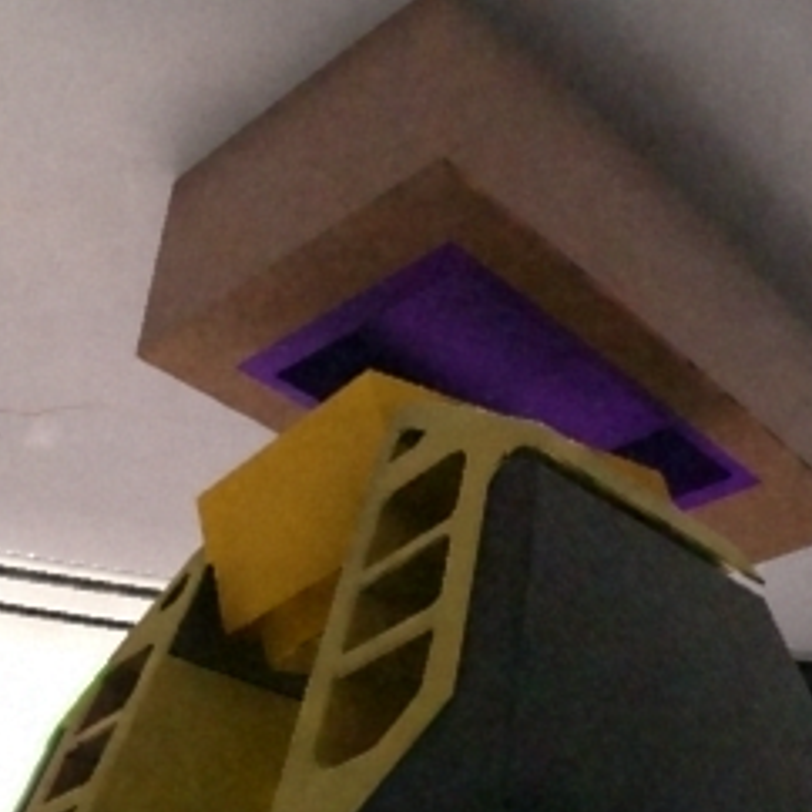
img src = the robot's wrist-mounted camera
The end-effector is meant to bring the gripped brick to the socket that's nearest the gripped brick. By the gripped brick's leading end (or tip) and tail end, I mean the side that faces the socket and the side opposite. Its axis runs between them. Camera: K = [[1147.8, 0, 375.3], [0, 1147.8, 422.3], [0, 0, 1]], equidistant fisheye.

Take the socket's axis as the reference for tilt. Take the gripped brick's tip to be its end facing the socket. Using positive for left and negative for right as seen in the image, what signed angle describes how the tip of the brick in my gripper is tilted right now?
16°

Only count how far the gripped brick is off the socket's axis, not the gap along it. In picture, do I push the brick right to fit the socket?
Yes

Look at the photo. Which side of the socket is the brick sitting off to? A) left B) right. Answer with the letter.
A

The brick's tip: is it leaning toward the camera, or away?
toward

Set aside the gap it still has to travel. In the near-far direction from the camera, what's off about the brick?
It's too near the camera.

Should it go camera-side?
No.

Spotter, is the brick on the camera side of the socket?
Yes
